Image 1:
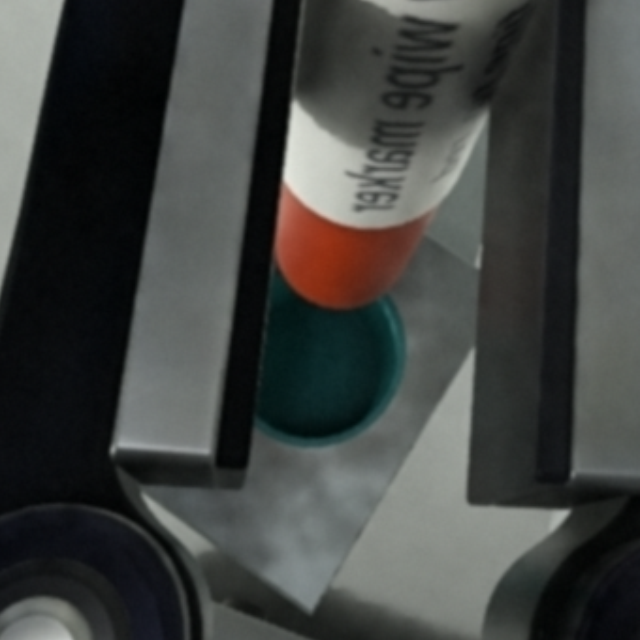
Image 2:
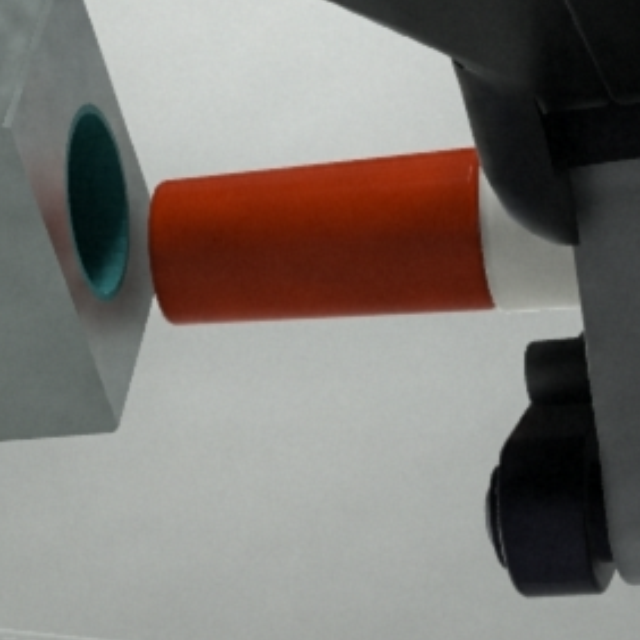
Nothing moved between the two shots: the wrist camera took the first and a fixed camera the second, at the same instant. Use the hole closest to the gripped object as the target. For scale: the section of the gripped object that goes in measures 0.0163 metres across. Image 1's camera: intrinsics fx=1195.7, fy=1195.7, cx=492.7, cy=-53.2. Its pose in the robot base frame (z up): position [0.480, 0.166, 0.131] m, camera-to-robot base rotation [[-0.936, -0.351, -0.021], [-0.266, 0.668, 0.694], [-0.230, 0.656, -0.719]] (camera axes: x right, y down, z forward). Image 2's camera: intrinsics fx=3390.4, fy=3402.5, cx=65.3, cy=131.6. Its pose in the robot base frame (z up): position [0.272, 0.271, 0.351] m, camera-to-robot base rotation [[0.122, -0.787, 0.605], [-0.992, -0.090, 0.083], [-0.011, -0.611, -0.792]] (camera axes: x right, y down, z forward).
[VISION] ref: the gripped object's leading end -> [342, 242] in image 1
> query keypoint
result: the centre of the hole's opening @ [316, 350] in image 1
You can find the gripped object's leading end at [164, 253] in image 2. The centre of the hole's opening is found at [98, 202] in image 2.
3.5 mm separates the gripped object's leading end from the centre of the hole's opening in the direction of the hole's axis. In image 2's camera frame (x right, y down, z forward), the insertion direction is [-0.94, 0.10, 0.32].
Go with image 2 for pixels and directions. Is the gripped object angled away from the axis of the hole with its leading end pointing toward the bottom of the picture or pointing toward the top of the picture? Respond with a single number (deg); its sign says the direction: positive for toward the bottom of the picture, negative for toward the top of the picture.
-1.0

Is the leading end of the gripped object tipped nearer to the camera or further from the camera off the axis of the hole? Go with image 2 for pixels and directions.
nearer

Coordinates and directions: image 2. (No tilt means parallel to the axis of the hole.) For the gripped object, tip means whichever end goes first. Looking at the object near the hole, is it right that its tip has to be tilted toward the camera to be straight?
No

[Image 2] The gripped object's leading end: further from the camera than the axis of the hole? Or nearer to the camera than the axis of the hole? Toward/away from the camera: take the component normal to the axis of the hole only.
further

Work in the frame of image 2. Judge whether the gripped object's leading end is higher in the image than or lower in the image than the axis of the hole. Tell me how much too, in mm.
6.0 mm lower
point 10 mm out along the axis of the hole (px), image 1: [321, 337]
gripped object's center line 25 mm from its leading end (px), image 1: [361, 171]
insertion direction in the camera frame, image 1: [-0.18, 0.43, 0.88]
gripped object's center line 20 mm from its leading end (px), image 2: [349, 239]
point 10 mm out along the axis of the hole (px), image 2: [190, 193]
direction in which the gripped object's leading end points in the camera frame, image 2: [-0.96, 0.09, 0.27]
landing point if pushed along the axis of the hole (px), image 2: [133, 256]
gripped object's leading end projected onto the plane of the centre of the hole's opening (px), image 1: [340, 248]
